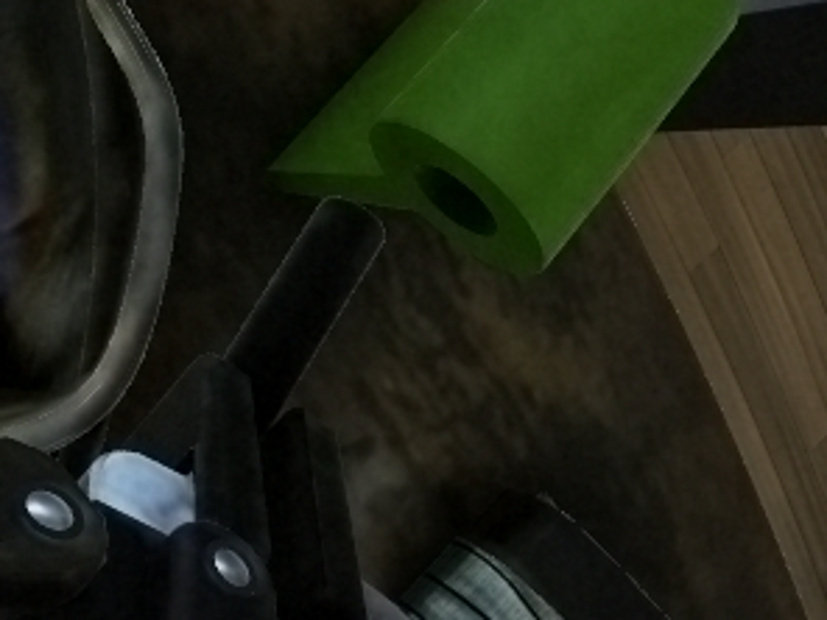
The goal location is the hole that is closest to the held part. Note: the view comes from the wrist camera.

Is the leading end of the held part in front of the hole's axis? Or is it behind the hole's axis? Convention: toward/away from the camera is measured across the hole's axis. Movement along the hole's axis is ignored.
in front

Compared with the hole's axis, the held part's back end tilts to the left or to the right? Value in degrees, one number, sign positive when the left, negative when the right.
-9.0

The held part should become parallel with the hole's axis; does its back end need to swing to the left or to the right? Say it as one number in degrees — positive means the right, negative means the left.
-9.0

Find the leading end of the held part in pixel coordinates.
(358, 211)

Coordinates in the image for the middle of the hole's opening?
(454, 200)

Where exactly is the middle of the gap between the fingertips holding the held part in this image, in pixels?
(229, 439)

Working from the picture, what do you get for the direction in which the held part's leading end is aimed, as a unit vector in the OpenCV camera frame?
[0.53, -0.85, 0.07]

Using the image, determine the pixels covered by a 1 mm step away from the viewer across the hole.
2.3

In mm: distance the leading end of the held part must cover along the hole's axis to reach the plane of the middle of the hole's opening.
11 mm

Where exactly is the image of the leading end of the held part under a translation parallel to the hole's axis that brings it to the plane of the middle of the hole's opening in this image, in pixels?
(410, 152)

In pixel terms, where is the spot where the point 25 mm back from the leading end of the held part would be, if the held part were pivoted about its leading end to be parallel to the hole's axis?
(236, 350)
